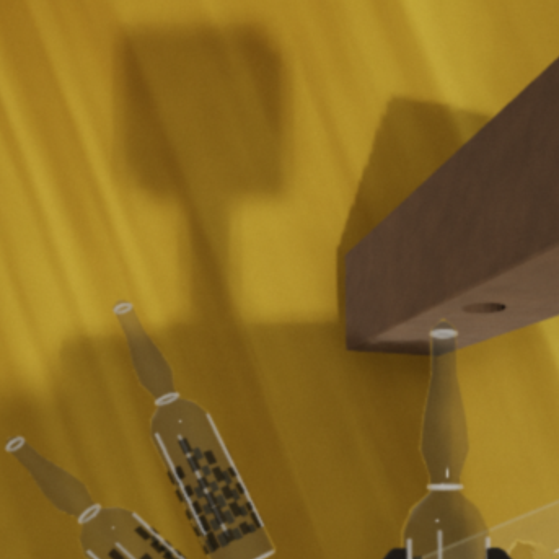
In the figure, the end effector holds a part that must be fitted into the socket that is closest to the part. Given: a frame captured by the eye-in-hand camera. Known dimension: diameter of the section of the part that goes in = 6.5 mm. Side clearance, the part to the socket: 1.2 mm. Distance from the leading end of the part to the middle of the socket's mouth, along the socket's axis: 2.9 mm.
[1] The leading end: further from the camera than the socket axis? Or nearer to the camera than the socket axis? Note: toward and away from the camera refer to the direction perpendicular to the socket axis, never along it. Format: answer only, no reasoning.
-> Nearer
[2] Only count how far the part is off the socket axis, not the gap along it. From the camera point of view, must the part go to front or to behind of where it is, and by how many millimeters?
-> To behind, 5.2 mm
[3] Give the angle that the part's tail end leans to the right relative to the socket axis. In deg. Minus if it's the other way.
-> -1
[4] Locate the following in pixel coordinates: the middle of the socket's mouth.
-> [483, 308]
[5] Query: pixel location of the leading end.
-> [443, 318]
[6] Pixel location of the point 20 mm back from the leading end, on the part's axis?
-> [444, 422]
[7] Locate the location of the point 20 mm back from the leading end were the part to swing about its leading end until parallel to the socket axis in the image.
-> [445, 422]
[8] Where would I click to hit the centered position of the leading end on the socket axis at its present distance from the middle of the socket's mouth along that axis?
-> [484, 322]
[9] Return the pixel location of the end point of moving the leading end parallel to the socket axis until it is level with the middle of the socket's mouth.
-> [443, 303]
